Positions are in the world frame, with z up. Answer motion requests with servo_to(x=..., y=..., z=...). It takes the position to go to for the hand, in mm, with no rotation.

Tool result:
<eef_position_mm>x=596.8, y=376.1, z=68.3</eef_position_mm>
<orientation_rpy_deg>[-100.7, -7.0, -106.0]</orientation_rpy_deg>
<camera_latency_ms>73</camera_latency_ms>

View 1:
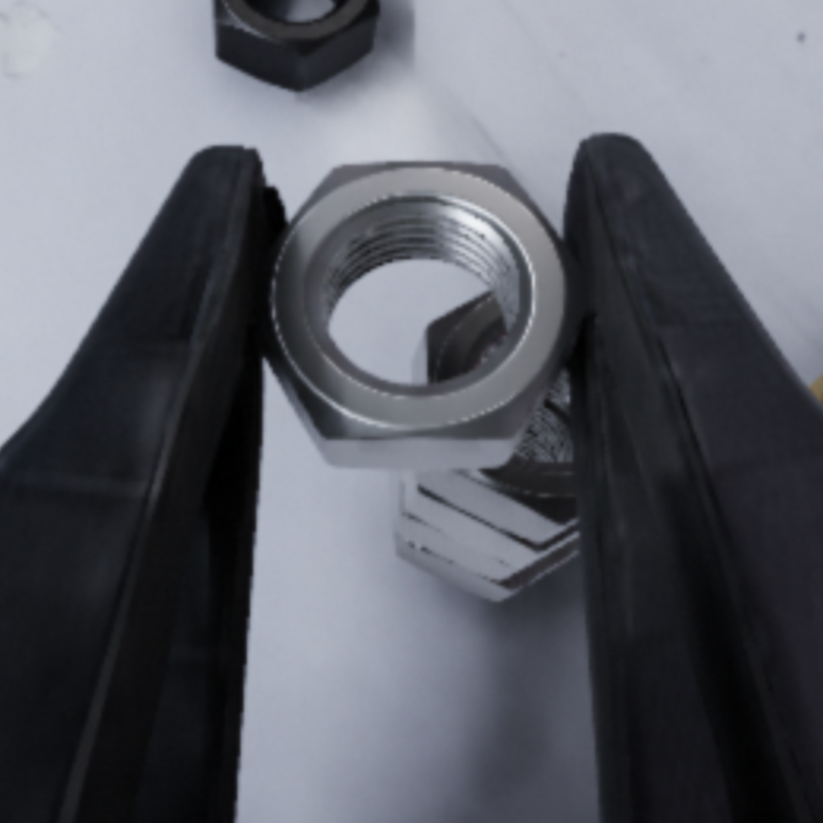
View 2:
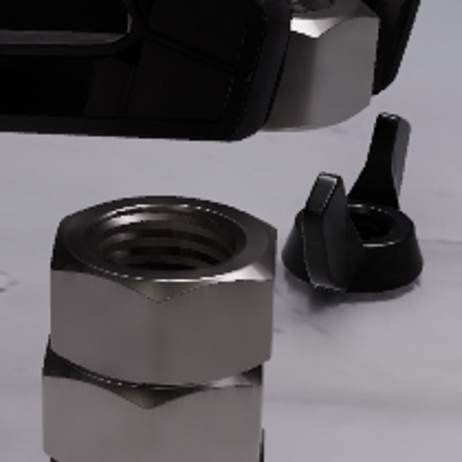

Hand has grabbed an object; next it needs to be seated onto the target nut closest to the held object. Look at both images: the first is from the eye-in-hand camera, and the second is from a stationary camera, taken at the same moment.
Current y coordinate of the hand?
376.1 mm
